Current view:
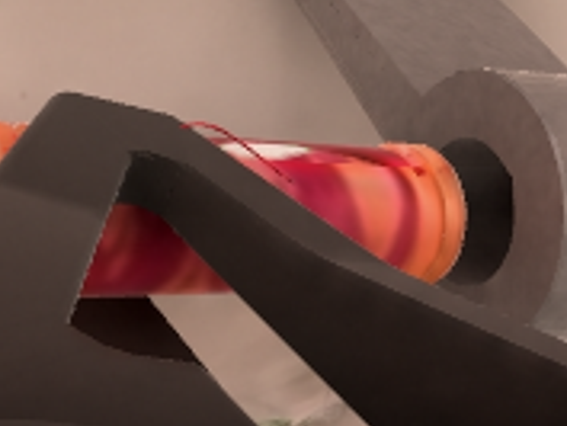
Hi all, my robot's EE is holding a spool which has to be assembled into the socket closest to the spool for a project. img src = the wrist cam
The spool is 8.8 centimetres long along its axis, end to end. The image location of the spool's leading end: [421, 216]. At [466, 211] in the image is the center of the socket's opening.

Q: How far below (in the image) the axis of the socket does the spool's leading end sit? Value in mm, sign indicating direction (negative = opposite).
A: 0.6
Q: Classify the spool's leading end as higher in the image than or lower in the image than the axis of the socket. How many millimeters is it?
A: Lower, 0.6 mm
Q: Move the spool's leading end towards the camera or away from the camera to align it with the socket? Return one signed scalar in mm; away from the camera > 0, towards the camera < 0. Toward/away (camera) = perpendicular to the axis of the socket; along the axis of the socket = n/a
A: -0.4
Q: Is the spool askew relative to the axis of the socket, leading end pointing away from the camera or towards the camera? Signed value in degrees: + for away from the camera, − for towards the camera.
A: 5
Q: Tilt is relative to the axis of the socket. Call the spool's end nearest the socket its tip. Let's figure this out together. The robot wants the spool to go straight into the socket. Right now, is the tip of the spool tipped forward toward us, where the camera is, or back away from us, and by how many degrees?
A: Back away from us, 5 degrees.
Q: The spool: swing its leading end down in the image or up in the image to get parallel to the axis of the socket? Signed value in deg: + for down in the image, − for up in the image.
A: -2
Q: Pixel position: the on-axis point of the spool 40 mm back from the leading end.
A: [145, 214]
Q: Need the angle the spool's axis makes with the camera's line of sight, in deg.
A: 49°
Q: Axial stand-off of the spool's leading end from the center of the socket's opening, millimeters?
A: 7.3 mm
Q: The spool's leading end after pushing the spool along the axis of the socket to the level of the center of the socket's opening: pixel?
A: [464, 215]
